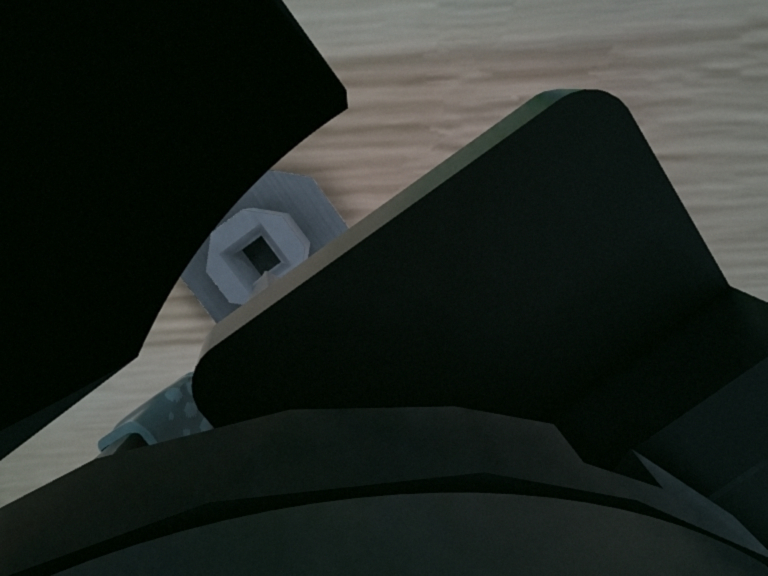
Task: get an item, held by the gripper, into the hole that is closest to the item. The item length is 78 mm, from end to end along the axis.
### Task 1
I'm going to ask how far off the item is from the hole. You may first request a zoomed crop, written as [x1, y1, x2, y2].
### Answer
[160, 160, 390, 390]
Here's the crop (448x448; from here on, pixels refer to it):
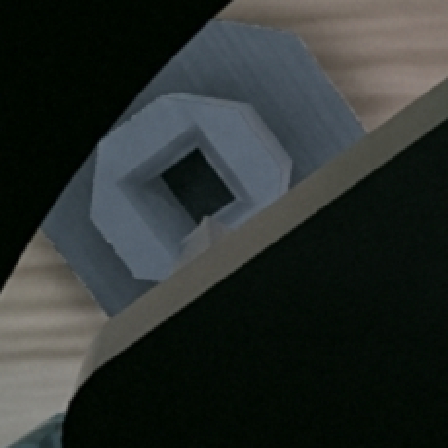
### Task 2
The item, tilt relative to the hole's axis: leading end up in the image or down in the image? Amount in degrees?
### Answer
Can't tell exactly from this view: probably between 45 degrees up and 5 degrees down. A closer look or another angle would help.
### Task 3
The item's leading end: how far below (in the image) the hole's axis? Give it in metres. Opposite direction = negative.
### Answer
+0.004
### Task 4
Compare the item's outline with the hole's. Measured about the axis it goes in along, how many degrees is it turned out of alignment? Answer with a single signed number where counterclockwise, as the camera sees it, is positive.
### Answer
+22 degrees
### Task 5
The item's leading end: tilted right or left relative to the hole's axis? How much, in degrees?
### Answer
Can't tell exactly from this view: somewhere between 37 degrees left and 13 degrees right. I'd look again from closer, or from another side.
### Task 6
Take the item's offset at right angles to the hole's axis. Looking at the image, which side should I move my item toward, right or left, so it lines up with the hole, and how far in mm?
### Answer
Left, 7 mm
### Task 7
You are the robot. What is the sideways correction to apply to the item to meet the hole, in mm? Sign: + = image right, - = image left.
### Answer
-7 mm
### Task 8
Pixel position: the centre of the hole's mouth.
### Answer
(186, 193)
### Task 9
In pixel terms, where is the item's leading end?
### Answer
(216, 252)
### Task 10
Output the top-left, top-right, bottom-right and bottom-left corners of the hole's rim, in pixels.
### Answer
(120, 183), (195, 128), (251, 203), (177, 258)
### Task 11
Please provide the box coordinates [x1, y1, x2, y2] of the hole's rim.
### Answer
[120, 128, 251, 258]
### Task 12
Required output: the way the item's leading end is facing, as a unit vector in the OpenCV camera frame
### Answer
[-0.19, -0.35, 0.92]
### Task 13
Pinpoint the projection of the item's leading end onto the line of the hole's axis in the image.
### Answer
(156, 213)
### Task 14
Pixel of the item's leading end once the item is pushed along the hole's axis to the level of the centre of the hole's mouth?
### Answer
(238, 227)
